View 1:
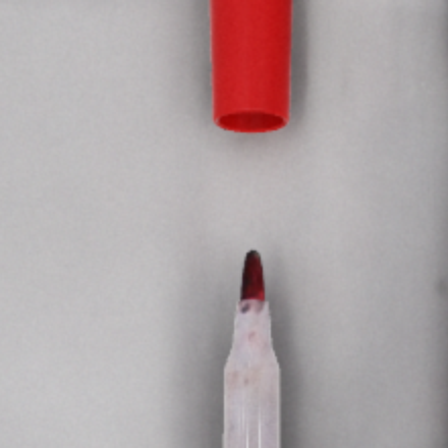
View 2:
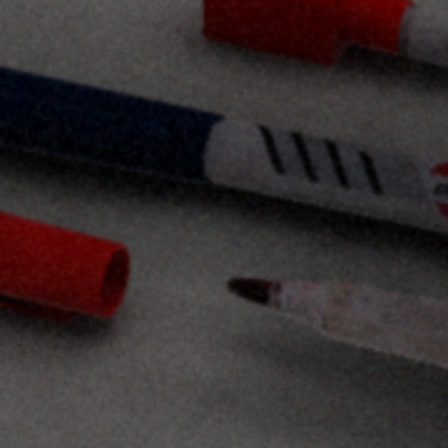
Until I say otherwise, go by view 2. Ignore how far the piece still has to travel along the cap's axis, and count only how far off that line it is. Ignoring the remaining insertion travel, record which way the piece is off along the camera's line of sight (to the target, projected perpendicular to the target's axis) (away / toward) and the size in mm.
Toward, 2 mm

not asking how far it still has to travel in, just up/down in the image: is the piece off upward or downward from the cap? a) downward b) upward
b
